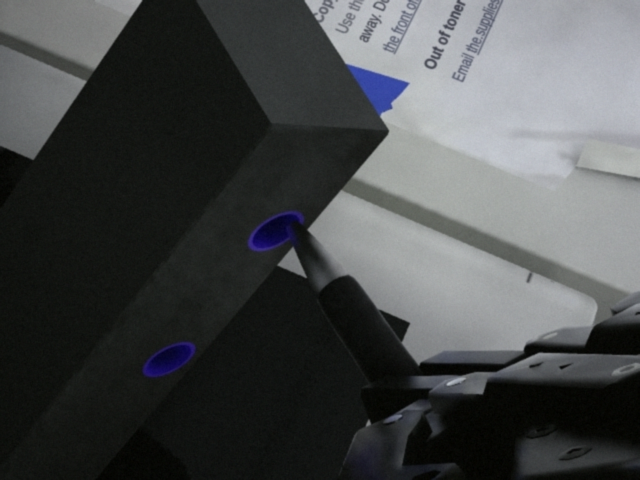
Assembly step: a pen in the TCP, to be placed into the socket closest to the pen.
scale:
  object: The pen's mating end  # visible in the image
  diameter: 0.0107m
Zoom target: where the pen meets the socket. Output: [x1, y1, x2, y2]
[180, 130, 430, 380]
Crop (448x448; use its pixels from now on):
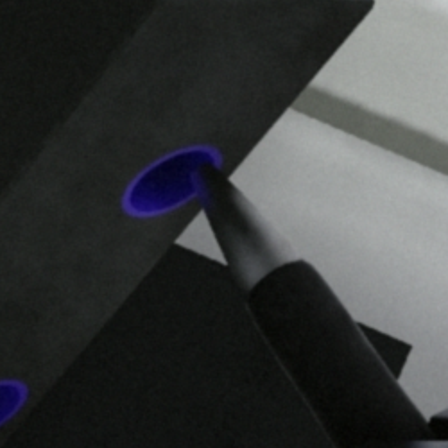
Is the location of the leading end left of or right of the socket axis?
right
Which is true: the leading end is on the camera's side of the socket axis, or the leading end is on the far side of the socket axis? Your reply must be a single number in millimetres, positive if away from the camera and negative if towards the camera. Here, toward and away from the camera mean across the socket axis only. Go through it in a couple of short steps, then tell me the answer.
Leading end at (201, 170), socket at (172, 181)
Gap along the axis ≈ 2.8 mm
Pushed straight in, it lands at (191, 154)
Its miss has a component of 14.0 px towards the camera
Scale that way ≈ 3.56 px/mm
Offset = 14.0 / 3.56 = 3.9 mm
So: -3.9
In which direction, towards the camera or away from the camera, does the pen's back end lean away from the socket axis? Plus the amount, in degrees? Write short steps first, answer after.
Leading end at (201, 170)
30 mm back along its center line: (324, 352)
If it were straight, that would be at (312, 356)
The difference has a component of 2.9 px away from the camera
At about 3.14 px/mm, that's 2.9 / 3.14 = 0.9 mm
Its back end leans asin(0.9 / 30) = 2° that way, so its leading end points towards the camera
So: away, 2 deg
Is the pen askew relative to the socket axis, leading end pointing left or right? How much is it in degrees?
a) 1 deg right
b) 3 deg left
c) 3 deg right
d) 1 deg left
b
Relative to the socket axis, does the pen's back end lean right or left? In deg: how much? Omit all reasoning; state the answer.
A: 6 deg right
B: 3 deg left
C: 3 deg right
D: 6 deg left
C
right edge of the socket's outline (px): (213, 157)
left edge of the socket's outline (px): (131, 205)
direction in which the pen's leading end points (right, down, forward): [-0.51, -0.75, 0.41]
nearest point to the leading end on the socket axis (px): (182, 198)
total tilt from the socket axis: 3 deg
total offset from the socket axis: 5.6 mm
